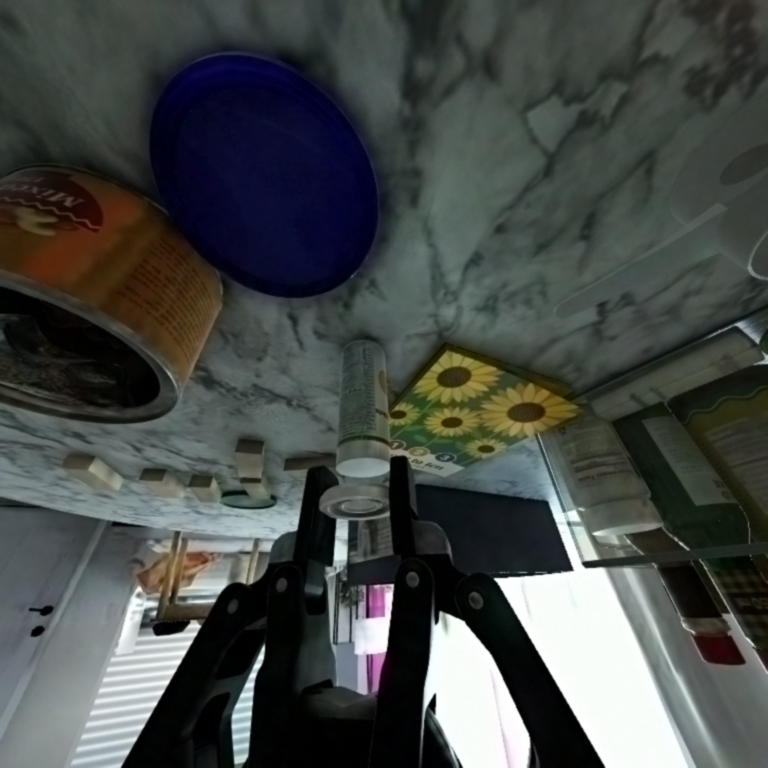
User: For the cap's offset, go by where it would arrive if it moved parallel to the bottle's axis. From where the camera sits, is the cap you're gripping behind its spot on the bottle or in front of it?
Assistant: In front
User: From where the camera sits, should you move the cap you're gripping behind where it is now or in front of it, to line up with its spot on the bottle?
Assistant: Behind
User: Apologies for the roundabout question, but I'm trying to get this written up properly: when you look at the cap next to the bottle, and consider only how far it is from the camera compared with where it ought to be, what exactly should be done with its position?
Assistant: Move it farther from the camera
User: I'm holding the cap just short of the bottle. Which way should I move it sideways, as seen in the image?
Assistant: Right.
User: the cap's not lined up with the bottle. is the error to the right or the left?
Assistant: to the left
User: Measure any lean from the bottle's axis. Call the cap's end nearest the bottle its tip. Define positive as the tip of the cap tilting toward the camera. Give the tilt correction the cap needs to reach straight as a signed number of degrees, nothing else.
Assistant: 3
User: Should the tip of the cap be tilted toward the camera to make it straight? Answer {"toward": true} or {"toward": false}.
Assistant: {"toward": true}
